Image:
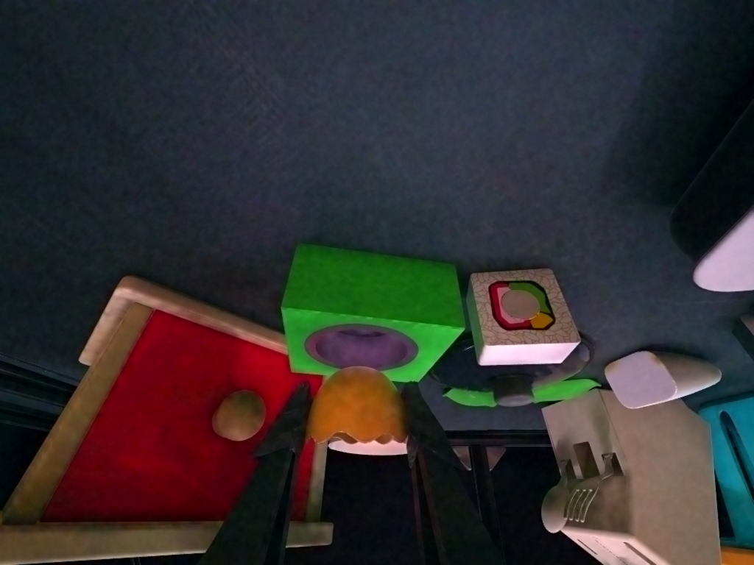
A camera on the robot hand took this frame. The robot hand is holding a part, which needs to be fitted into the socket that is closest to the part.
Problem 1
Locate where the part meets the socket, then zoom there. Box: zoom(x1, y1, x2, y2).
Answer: zoom(250, 290, 460, 500)
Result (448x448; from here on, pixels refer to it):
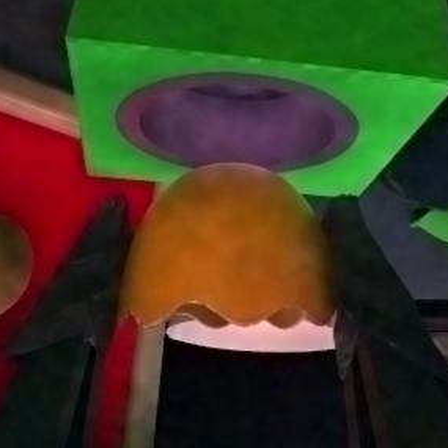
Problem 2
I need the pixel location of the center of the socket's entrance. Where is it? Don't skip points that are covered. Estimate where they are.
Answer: (237, 130)
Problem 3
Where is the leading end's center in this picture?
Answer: (233, 165)
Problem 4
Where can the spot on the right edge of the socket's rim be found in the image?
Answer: (334, 136)
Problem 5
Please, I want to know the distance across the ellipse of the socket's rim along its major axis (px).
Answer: 196
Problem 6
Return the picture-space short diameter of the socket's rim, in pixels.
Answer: 81
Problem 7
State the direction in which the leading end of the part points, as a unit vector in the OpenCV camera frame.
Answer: [0.01, -0.87, 0.49]
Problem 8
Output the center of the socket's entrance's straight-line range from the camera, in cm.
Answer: 14.4 cm
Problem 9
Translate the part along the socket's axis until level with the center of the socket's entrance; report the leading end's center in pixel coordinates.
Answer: (235, 135)
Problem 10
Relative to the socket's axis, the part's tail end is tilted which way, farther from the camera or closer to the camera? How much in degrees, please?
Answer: 7° farther
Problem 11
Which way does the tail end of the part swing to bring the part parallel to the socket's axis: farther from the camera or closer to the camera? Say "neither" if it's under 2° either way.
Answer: Closer
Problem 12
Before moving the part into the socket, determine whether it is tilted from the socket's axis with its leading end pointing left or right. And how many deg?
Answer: 1° left
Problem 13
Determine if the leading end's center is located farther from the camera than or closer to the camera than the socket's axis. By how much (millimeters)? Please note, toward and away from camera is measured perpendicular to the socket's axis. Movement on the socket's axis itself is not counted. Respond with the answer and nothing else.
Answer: 3 mm farther
